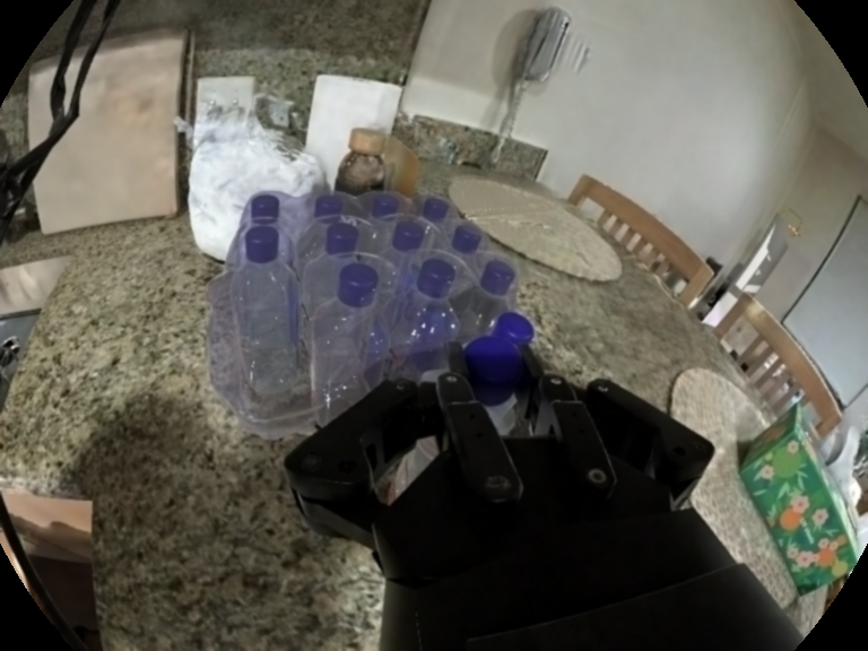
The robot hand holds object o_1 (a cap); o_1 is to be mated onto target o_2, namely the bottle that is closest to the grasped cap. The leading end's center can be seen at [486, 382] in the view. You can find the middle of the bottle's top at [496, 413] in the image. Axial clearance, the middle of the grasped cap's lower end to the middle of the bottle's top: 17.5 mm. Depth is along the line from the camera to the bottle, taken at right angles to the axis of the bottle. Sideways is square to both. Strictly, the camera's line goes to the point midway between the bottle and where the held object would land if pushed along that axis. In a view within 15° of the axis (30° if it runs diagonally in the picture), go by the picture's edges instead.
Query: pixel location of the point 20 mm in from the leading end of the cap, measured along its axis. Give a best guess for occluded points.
[493, 356]

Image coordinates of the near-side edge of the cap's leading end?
[472, 402]

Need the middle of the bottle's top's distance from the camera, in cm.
18.2 cm

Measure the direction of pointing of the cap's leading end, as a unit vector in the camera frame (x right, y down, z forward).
[-0.05, 0.71, 0.71]

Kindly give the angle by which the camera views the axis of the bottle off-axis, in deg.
42°

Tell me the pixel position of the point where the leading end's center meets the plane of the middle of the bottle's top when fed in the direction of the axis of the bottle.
[474, 401]

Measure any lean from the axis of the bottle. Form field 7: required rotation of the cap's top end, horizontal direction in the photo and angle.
Right, 9°

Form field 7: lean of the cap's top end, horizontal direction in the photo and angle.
Left, 9°

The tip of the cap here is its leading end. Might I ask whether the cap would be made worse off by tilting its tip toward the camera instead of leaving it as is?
No

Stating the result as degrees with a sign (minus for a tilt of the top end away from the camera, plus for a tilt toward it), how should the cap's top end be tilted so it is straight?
-10°
